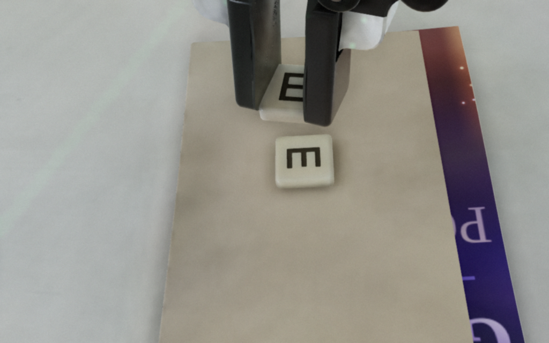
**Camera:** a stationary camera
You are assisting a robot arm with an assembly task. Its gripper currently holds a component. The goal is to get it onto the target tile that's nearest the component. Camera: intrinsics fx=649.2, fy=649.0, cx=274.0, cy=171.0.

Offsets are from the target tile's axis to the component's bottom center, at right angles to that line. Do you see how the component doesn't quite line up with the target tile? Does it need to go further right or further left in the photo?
It needs to go further right.

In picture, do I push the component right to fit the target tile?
Yes

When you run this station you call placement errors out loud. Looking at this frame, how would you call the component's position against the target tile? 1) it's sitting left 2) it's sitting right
1

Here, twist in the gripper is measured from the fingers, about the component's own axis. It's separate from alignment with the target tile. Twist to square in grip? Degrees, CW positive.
+10.2°

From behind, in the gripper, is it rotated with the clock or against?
against

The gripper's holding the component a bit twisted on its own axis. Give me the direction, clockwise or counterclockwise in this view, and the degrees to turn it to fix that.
Clockwise, 10.2°

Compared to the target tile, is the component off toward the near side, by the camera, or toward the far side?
Toward the far side, 4 mm.

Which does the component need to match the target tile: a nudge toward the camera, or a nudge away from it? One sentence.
It needs a nudge toward the camera.

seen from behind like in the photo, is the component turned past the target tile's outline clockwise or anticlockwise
clockwise

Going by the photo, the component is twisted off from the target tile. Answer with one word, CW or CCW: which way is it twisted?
CW
